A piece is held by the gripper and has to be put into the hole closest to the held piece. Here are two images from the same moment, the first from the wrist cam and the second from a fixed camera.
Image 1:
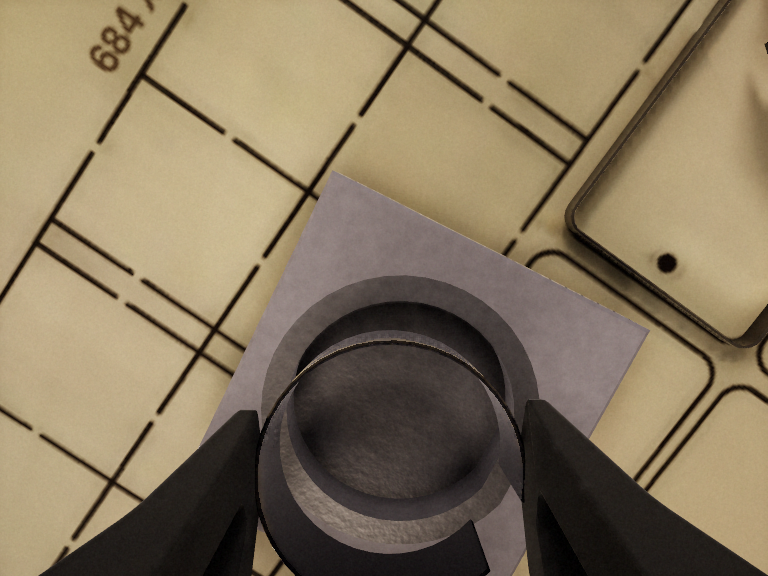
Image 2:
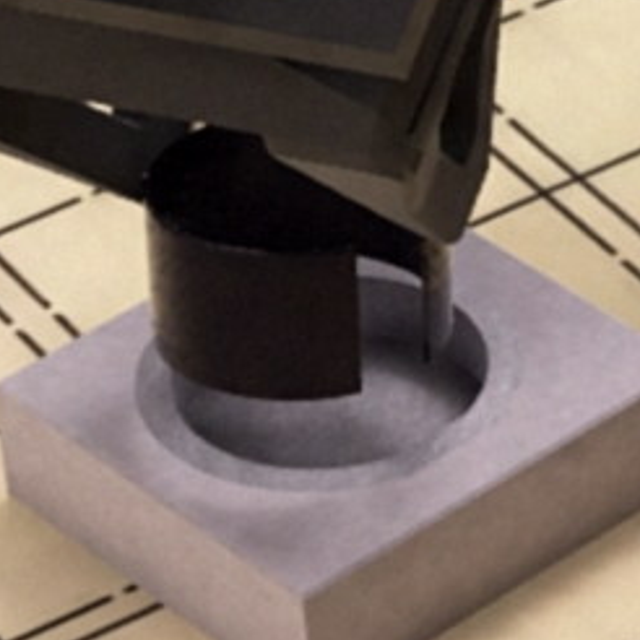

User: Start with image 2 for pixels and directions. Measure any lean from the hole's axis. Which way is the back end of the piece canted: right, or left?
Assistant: It's canted right.
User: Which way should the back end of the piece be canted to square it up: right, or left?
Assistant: It should be canted left.
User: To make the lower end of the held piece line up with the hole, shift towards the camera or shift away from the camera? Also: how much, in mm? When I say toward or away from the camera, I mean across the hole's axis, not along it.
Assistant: away, 1.5 mm
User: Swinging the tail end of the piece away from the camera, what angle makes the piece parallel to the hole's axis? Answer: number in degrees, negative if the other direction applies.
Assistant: -6
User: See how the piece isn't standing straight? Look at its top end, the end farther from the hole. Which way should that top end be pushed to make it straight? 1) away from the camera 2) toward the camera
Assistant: 2
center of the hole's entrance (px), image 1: (400, 413)
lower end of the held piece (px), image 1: (389, 444)
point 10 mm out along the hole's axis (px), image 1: (401, 429)
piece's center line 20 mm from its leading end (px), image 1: (390, 472)
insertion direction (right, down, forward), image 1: [0.01, -0.14, 0.99]
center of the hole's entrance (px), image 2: (329, 370)
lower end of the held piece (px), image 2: (301, 323)
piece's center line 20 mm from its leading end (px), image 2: (296, 202)
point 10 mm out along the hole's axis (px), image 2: (323, 315)
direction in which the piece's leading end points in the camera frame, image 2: [0.01, 0.86, 0.52]
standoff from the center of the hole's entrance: 10.0 mm
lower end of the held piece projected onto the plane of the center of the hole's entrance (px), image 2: (308, 379)
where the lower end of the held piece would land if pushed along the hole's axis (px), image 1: (389, 426)
